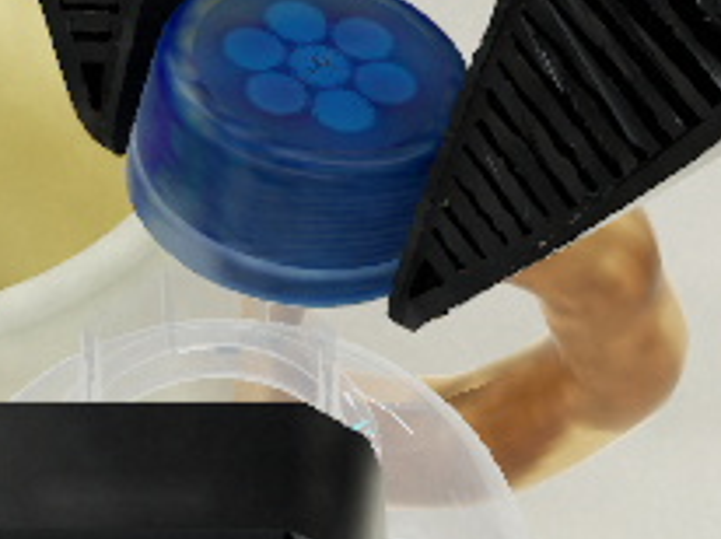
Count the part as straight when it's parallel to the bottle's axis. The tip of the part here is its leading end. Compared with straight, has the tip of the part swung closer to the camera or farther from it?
closer
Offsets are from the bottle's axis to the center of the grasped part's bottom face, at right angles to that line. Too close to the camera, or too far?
Too far.
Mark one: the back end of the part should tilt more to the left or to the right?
left
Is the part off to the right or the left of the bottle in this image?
The right
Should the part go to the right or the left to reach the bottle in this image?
The left
